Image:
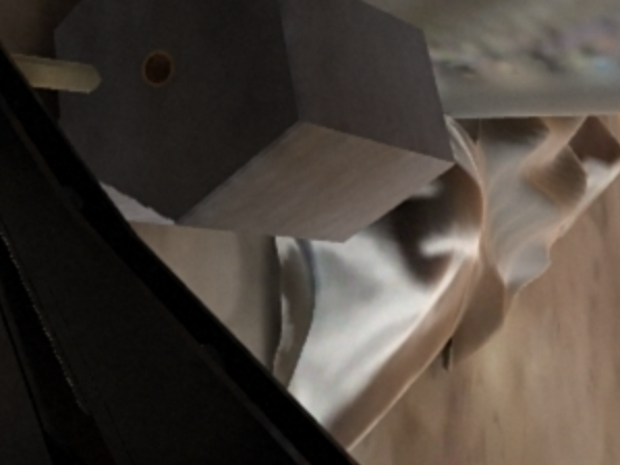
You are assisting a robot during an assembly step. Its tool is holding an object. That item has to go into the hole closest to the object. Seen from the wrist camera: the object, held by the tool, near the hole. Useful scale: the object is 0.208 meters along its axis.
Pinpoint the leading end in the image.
(101, 80)

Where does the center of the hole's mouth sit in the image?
(157, 68)

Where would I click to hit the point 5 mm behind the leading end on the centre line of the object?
(78, 77)

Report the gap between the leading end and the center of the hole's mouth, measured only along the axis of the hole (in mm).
13

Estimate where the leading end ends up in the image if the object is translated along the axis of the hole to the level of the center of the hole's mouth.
(153, 93)

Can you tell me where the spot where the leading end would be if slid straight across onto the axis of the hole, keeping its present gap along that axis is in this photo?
(105, 53)

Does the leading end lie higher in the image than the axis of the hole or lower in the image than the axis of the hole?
Lower
